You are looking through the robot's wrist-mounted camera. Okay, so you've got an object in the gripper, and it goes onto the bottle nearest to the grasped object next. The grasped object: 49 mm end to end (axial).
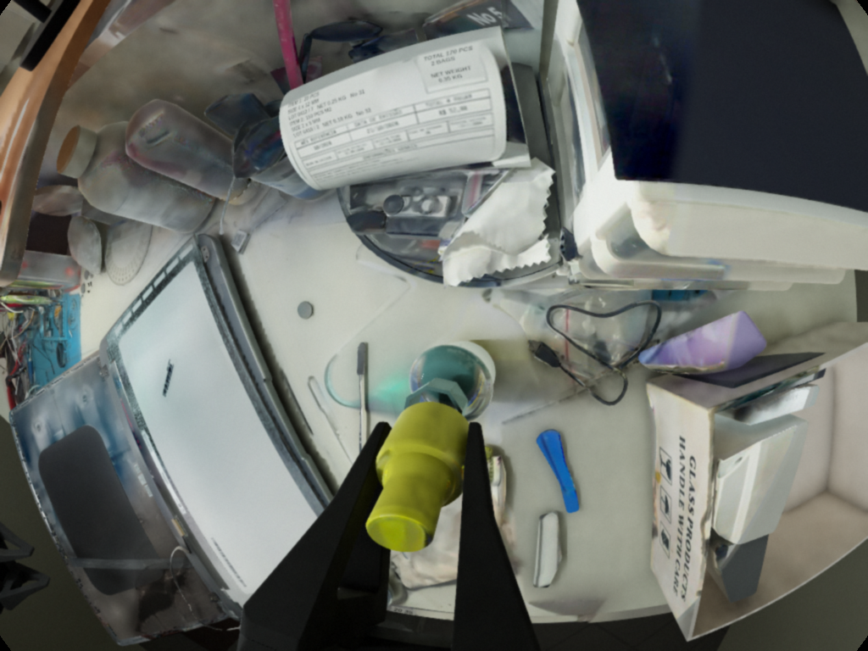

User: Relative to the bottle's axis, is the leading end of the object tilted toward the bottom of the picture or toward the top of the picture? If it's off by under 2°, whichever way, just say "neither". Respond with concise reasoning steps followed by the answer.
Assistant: Leading end at (434, 436)
30 mm back along its center line: (415, 489)
If it were straight, that would be at (414, 466)
The difference has a component of 24.4 px toward the bottom of the picture
At about 3.15 px/mm, that's 24.4 / 3.15 = 7.7 mm
Its back end leans asin(7.7 / 30) = 15° that way, so its leading end points toward the top of the picture
Final answer: Up
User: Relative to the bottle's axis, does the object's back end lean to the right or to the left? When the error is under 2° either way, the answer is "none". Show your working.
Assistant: Leading end at (434, 436)
30 mm back along its center line: (415, 489)
If it were straight, that would be at (414, 466)
The difference has a component of 0.5 px to the left
At about 3.46 px/mm, that's 0.5 / 3.46 = 0.1 mm
Its back end leans asin(0.1 / 30) = 0° that way
Final answer: none
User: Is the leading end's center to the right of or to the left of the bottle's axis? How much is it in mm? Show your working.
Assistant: Leading end at (434, 436), bottle at (431, 416)
Gap along the axis ≈ 10.2 mm
Pushed straight on, it lands at (439, 428)
Its miss has a component of 7.6 px to the right
Scale that way ≈ 2.59 px/mm
Offset = 7.6 / 2.59 = 2.9 mm
Final answer: 2.9 mm right
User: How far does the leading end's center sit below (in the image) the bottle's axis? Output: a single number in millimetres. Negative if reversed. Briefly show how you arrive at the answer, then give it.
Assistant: Leading end at (434, 436), bottle at (431, 416)
Gap along the axis ≈ 10.2 mm
Pushed straight on, it lands at (439, 428)
Its miss has a component of 12.0 px toward the bottom of the picture
Scale that way ≈ 2.51 px/mm
Offset = 12.0 / 2.51 = 4.8 mm
Final answer: 4.8
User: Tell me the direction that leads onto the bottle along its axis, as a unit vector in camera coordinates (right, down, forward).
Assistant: [0.18, 0.00, 0.98]
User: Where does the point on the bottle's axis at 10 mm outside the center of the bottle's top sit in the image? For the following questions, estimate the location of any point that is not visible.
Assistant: (426, 422)
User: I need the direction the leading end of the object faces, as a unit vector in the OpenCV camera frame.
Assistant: [0.18, -0.26, 0.95]
